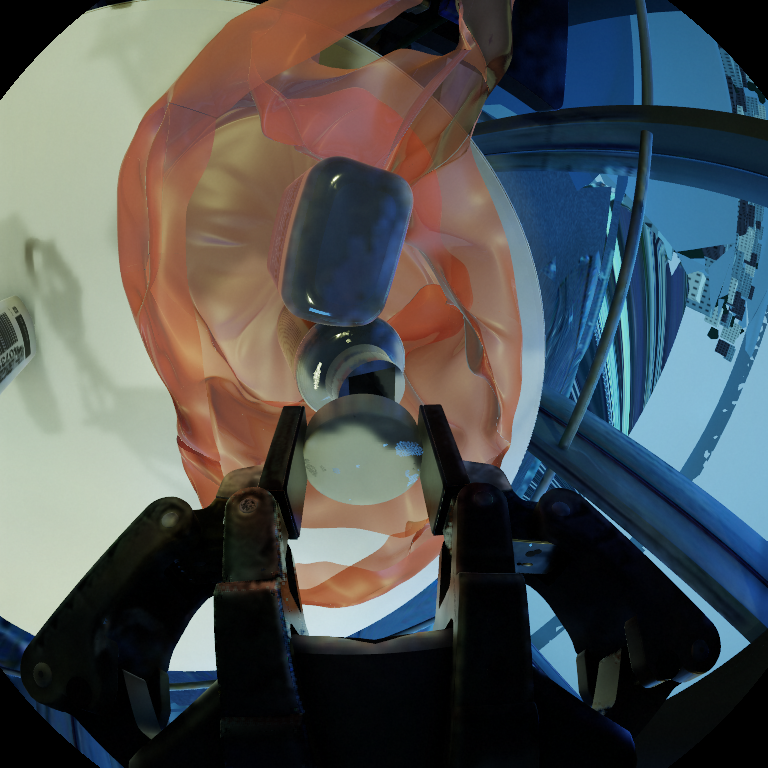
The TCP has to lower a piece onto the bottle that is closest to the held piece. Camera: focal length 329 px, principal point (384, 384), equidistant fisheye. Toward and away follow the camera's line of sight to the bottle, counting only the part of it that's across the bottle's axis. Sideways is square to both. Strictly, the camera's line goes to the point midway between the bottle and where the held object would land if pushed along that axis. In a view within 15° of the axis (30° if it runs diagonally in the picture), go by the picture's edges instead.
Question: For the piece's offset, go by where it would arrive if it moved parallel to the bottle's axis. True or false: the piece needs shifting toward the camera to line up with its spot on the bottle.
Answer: False

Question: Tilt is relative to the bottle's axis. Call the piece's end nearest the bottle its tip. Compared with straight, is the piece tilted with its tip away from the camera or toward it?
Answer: It's tilted with its tip away from the camera.

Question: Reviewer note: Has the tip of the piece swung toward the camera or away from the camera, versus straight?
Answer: The tip has swung 12.3° away from the camera.

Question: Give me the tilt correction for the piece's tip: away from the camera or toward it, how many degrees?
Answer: Toward the camera, 12.3°

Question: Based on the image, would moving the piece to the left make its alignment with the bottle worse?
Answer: Yes

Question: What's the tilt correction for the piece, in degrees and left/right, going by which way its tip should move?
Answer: 17.3° left

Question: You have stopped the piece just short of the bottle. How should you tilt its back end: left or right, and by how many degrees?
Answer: Right, 17.3°

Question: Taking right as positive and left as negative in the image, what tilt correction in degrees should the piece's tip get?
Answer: -17.3°
